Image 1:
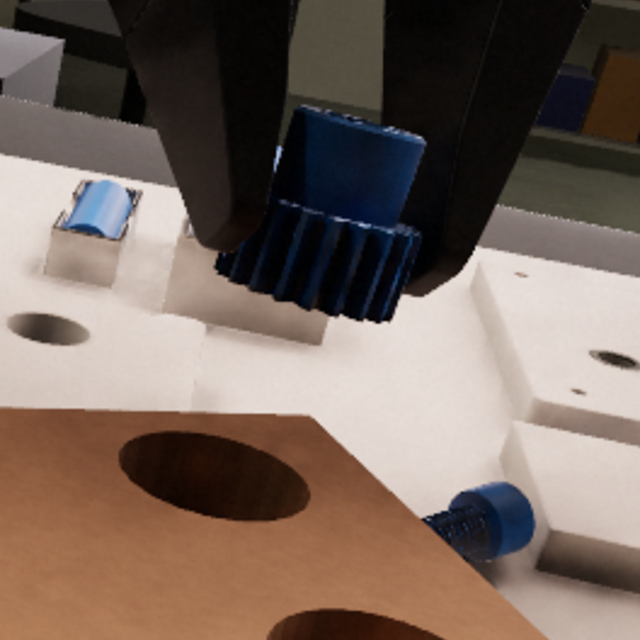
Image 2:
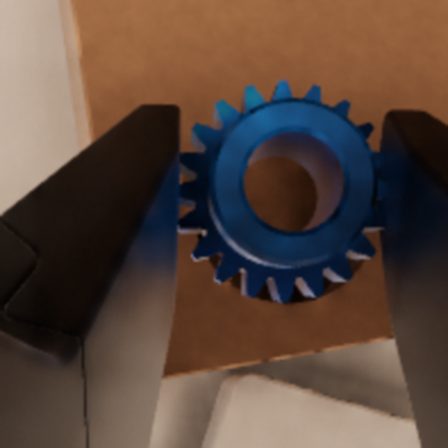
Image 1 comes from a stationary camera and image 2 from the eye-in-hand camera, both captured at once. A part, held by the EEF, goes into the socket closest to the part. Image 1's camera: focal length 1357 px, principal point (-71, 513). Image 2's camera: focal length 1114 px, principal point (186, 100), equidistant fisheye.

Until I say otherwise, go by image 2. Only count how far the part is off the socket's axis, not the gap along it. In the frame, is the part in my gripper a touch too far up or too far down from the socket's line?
down
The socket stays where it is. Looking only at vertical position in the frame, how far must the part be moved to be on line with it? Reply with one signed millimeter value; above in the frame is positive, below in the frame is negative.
+3 mm
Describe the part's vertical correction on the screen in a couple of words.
Move it up
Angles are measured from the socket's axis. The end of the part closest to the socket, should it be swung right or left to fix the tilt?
It should be swung left.
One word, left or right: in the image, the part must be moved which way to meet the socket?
right
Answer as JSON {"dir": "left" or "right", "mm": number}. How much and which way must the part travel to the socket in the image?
{"dir": "right", "mm": 6}
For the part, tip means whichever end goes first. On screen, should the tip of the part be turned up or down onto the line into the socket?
down
